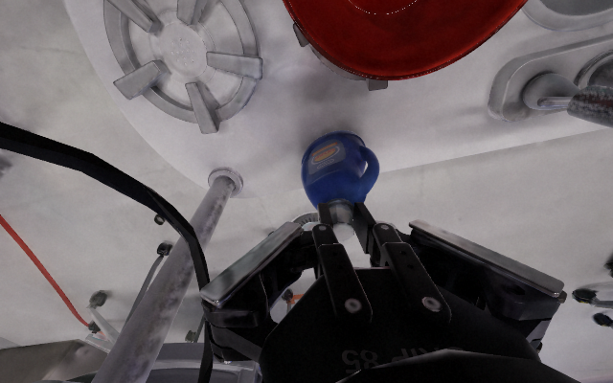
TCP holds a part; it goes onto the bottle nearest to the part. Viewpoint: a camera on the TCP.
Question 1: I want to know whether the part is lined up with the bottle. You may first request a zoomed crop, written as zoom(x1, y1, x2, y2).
zoom(300, 160, 400, 260)
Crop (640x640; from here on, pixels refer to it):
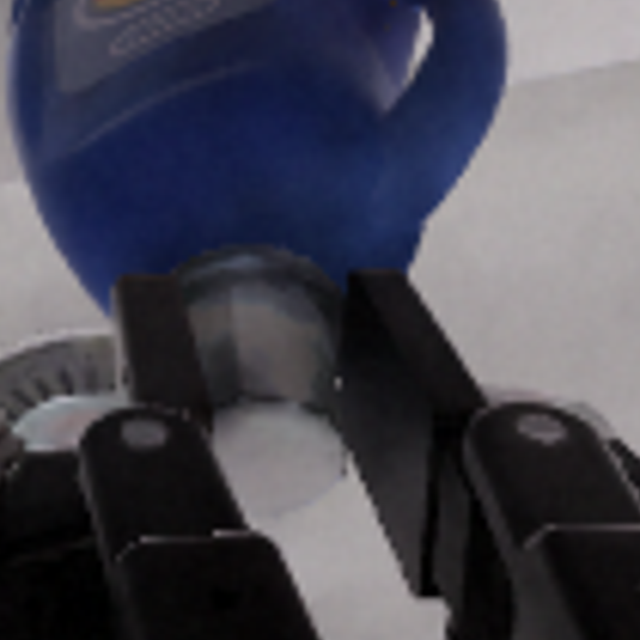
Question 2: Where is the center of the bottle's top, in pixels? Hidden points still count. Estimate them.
(252, 289)
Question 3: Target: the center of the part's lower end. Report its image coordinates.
(243, 324)
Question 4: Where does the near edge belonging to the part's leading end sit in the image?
(229, 243)
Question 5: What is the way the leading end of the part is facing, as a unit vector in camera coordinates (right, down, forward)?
[0.04, -0.58, 0.82]
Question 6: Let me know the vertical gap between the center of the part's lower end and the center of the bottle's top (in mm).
4.4
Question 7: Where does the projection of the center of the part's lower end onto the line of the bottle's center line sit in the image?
(256, 311)
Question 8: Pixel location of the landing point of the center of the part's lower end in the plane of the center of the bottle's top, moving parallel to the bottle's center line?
(240, 302)
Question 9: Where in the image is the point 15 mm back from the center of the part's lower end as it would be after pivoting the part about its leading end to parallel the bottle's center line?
(257, 407)
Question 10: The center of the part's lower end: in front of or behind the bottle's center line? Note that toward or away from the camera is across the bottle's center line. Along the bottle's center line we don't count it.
behind
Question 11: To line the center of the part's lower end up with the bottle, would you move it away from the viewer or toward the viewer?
toward
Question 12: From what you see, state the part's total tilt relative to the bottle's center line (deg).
1
